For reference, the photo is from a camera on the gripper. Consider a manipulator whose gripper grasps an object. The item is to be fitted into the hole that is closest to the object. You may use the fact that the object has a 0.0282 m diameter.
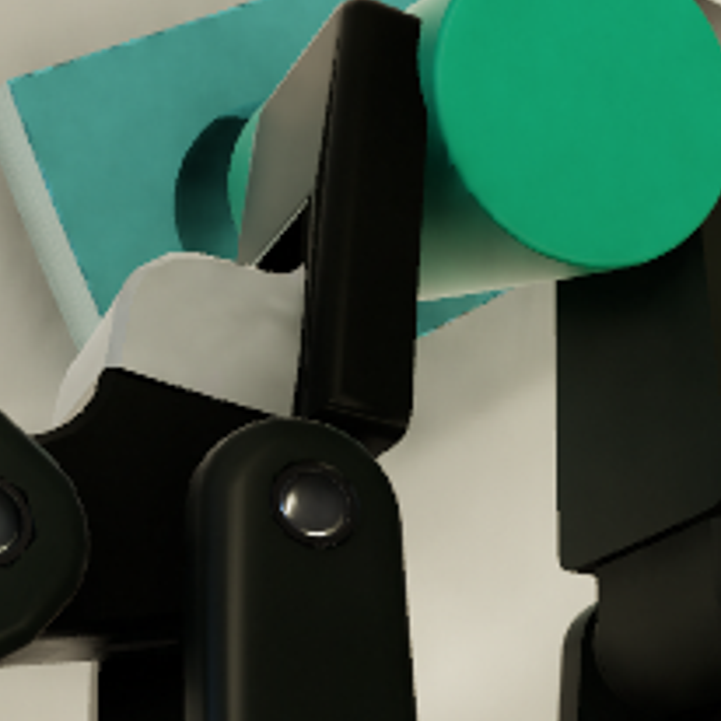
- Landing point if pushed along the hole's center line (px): (304, 199)
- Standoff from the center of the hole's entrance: 12.9 mm
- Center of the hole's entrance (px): (284, 210)
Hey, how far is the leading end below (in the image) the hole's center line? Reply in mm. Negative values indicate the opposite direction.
-1.1
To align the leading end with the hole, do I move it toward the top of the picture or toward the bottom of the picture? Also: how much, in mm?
1.1 mm down
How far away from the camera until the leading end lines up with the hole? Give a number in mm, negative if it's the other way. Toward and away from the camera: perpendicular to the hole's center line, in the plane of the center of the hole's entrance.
-3.0
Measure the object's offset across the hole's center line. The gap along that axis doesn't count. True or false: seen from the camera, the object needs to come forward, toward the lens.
True
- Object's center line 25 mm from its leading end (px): (426, 161)
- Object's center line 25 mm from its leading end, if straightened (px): (431, 178)
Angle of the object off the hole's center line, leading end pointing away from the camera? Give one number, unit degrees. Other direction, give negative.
0
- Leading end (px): (341, 193)
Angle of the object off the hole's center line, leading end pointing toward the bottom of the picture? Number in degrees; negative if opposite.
4
